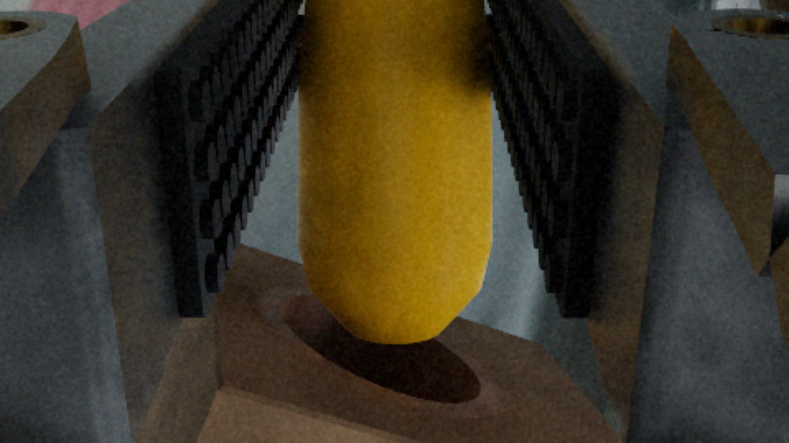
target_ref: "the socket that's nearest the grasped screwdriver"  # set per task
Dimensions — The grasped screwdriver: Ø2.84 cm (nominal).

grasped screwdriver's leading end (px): [395, 327]
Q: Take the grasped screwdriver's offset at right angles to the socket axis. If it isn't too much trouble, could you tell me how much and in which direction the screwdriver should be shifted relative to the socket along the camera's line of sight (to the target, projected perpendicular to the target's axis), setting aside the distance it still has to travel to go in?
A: 4 mm away from the camera
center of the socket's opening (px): [381, 345]
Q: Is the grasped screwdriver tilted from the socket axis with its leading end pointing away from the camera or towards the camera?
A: away
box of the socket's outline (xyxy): [281, 295, 480, 403]
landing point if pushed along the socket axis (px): [383, 355]
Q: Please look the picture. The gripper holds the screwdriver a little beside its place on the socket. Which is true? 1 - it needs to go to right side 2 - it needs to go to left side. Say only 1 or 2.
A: 2
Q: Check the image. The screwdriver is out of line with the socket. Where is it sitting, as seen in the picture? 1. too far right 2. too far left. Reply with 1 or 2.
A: 1
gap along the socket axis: 5 mm
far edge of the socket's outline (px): [394, 317]
